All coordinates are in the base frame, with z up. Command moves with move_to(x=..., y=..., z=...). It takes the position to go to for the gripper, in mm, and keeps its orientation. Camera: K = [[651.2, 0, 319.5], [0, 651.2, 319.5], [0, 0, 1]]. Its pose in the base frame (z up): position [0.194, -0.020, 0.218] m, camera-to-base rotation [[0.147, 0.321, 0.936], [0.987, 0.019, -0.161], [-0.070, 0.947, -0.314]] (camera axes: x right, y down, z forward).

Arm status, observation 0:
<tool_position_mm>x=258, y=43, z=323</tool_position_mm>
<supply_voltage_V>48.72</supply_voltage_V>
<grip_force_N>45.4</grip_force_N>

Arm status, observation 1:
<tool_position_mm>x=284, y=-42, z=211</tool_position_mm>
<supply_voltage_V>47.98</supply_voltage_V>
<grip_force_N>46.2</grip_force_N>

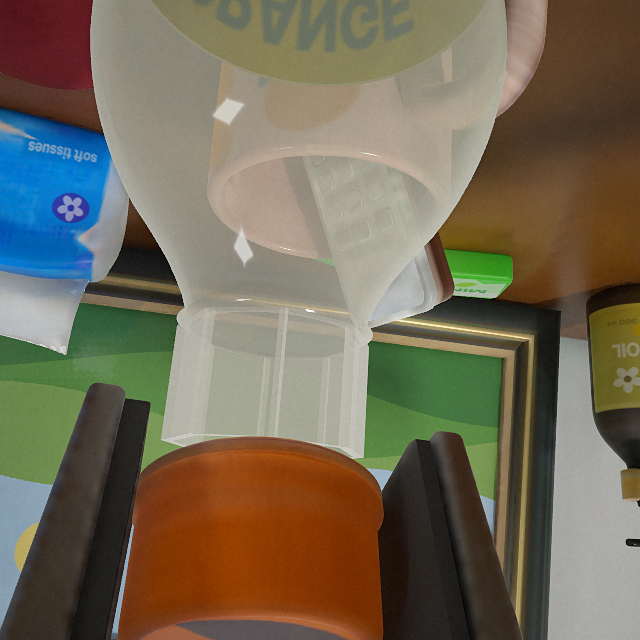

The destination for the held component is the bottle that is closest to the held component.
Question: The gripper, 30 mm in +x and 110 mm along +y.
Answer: move_to(x=314, y=68, z=211)
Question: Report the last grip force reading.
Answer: 46.2 N
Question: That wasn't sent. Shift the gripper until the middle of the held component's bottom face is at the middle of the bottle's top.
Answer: move_to(x=283, y=-42, z=204)
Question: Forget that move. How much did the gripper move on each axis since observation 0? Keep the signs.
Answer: x=26, y=-85, z=-112
